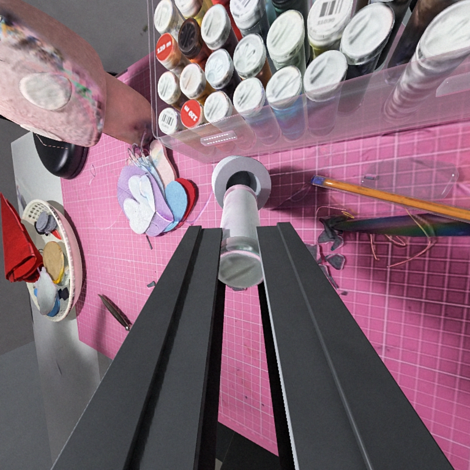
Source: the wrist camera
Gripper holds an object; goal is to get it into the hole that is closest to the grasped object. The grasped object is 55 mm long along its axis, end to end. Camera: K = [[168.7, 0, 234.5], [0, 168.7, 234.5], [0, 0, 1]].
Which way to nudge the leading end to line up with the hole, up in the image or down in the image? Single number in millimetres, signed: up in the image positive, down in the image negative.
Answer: 5.4
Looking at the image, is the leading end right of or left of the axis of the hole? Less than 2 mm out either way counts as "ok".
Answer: left
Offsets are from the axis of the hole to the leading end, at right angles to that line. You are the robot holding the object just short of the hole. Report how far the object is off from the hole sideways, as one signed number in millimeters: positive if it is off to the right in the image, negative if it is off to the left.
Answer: -2.8 mm
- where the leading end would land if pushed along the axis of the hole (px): (238, 198)
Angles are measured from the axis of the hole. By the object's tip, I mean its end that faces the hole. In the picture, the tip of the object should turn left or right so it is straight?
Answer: left
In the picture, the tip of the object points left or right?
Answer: right
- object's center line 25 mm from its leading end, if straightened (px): (251, 214)
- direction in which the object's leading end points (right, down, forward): [0.03, -0.57, 0.82]
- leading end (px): (240, 200)
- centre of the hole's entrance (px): (243, 189)
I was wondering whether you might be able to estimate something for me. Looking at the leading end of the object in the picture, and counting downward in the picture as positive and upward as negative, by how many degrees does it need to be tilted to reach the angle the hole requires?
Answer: +8°
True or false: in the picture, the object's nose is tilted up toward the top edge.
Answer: True
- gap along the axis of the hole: 4.5 mm
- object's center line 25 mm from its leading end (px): (240, 221)
